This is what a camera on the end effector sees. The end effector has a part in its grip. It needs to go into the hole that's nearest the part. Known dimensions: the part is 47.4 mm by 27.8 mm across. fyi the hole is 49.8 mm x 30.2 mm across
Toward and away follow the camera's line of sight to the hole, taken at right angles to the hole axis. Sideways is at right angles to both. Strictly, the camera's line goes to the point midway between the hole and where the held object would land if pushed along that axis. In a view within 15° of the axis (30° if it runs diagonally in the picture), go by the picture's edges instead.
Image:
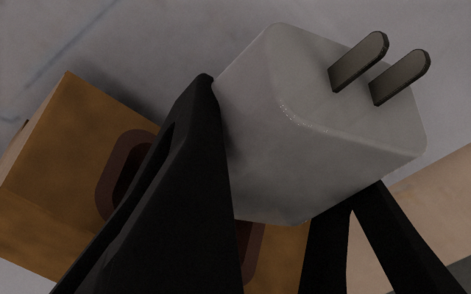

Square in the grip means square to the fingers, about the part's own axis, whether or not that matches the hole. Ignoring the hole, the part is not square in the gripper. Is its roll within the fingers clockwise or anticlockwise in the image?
Anticlockwise

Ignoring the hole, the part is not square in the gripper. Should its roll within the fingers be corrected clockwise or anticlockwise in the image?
Clockwise

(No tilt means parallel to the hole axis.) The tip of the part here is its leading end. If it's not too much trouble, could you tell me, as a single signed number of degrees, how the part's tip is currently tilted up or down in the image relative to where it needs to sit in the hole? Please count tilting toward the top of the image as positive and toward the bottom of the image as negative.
-5°

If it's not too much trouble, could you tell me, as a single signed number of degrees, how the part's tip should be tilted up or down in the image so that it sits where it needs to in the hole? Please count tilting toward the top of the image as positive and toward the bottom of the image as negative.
+5°

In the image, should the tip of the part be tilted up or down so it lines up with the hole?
up

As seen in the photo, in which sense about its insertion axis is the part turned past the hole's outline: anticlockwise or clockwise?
anticlockwise

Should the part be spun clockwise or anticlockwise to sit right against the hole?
clockwise
